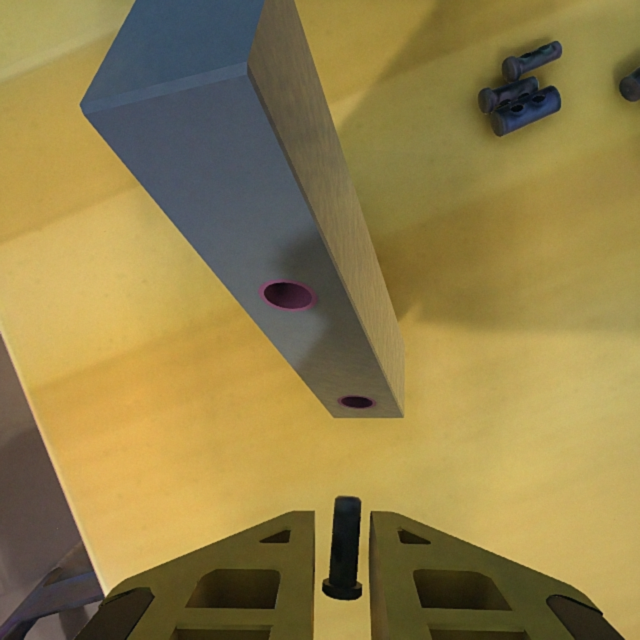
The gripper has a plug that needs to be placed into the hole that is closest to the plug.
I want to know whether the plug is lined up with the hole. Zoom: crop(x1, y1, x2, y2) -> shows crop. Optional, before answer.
crop(160, 320, 480, 640)
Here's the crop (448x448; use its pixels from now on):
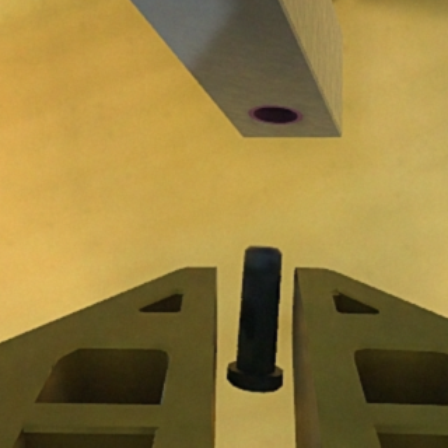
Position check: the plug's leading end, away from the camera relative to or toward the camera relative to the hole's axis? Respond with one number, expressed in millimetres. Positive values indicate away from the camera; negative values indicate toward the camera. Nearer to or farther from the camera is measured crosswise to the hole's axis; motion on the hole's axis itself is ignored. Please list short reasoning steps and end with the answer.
Leading end at (263, 247), hole at (275, 115)
Gap along the axis ≈ 17.3 mm
Pushed straight in, it lands at (271, 125)
Its miss has a component of 10.2 px away from the camera
Scale that way ≈ 2.33 px/mm
Offset = 10.2 / 2.33 = 4.4 mm
So: 4.4
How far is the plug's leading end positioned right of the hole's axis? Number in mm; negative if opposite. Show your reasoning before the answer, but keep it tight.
Leading end at (263, 247), hole at (275, 115)
Gap along the axis ≈ 17.3 mm
Pushed straight in, it lands at (271, 125)
Its miss has a component of 3.5 px left
Scale that way ≈ 6.87 px/mm
Offset = 3.5 / 6.87 = 0.5 mm
So: -0.5
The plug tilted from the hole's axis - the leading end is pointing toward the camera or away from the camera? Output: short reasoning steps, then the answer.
If it were straight, the plug would be seen about 81° from end-on
It's seen about 95° from end-on
Its tail end leans 95 - 81 = 14° away from the camera, so its leading end points toward the camera
So: Toward
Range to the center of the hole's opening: 9.6 cm
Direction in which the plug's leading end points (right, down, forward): [0.09, -0.96, 0.26]
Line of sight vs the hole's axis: 70 degrees
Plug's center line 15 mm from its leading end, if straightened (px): (255, 373)
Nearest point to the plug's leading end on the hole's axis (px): (268, 241)
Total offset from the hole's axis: 4.4 mm
